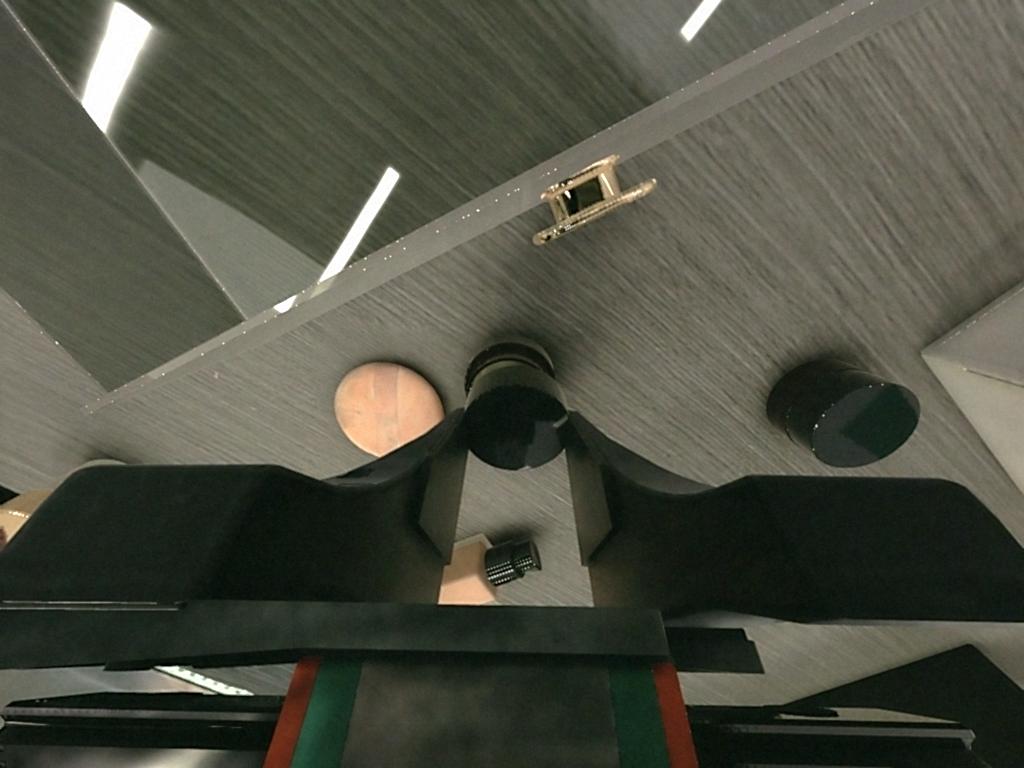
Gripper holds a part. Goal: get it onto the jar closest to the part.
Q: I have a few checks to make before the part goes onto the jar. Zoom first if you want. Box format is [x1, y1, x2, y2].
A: [430, 280, 640, 490]
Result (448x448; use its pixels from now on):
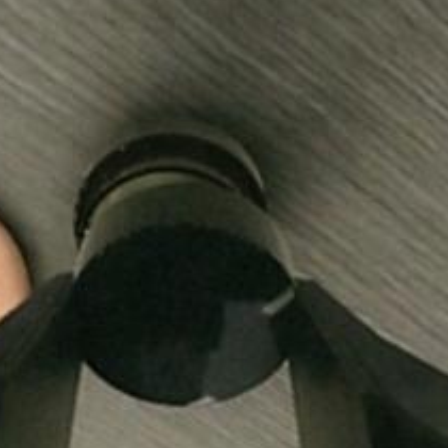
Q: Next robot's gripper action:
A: Tilt the part's back end 7 degrees closer to the camera, pivoting on its leading end. Shift the part 3 mm left and 3 mm closer to the camera. Then push it straight on.
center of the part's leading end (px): (184,276)
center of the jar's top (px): (169,254)
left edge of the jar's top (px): (76,249)
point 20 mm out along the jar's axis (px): (165,300)
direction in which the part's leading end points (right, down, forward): [0.02, -0.52, 0.86]
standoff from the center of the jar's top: 5 mm
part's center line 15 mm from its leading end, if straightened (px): (182,313)
